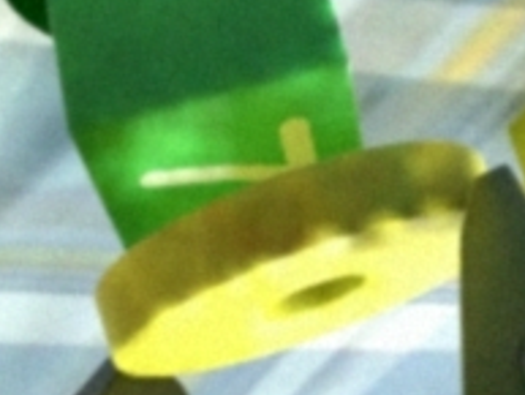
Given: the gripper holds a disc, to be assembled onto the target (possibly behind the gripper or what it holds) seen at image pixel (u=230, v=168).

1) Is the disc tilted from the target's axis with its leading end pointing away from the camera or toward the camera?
toward
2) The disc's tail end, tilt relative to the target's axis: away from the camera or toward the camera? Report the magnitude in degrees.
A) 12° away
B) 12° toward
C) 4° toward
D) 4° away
A
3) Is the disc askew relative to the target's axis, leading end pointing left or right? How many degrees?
left, 7°
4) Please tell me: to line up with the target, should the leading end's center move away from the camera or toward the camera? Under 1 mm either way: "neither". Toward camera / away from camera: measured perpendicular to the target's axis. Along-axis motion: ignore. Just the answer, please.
toward
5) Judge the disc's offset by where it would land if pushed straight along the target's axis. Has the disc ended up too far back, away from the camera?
Yes
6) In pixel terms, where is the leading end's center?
[287, 230]
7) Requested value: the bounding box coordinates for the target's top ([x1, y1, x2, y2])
[64, 61, 375, 260]
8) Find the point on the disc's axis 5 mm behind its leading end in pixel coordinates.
[304, 273]
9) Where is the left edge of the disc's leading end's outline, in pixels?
[94, 300]
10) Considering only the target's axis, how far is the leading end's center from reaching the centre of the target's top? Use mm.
8 mm
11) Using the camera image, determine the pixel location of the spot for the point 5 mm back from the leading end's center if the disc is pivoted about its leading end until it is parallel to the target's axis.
[297, 271]
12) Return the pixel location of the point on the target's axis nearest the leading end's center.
[244, 233]
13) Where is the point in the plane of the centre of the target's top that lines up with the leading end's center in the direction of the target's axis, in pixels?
[271, 165]
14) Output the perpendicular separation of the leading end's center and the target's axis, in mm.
5 mm
